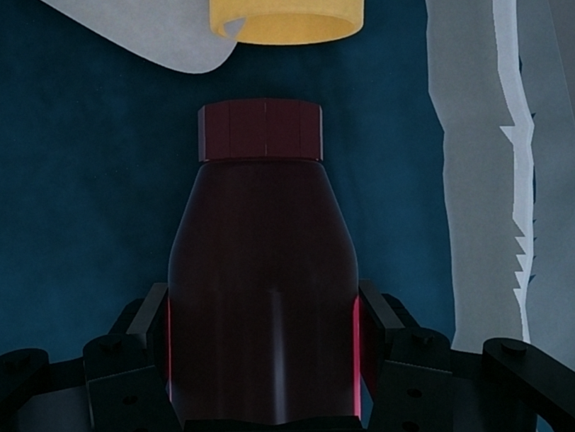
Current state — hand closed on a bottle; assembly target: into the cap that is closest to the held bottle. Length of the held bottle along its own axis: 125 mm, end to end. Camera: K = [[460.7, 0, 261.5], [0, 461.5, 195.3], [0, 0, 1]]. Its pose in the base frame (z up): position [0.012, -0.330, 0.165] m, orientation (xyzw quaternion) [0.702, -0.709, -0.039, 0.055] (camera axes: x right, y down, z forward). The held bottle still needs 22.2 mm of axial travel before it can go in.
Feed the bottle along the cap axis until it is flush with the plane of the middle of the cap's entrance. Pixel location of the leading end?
(259, 34)
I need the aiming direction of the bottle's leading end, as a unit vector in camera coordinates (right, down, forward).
[-0.02, -1.00, 0.00]
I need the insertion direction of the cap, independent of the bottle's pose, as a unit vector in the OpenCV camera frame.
[-0.01, -0.99, -0.13]
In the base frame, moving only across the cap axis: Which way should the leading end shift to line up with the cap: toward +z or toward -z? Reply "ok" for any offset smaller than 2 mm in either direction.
+z
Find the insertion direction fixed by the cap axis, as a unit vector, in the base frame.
[1.00, 0.00, 0.00]
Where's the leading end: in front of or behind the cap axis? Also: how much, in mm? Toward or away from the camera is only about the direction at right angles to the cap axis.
behind, 4 mm
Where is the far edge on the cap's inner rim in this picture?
(284, 44)
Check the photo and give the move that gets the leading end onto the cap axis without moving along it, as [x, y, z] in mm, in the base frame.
[0.0, -7.4, 4.4]
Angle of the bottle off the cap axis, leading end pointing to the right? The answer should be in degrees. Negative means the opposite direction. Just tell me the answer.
-1
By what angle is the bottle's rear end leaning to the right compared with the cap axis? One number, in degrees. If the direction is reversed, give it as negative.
+1
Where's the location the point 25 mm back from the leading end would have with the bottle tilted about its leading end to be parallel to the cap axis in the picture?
(261, 193)
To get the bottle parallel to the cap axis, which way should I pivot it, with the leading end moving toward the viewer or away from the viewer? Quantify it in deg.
toward, 7°
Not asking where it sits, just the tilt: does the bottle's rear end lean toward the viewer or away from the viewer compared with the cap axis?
toward
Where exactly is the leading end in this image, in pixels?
(260, 110)
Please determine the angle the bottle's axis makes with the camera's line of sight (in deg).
80°
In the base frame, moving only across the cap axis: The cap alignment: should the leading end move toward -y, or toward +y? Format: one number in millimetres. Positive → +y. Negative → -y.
-7
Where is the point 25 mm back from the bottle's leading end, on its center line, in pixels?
(261, 194)
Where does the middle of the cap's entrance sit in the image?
(286, 30)
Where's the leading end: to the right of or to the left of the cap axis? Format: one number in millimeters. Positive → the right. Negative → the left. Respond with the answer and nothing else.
-8
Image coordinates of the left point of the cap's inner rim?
(218, 31)
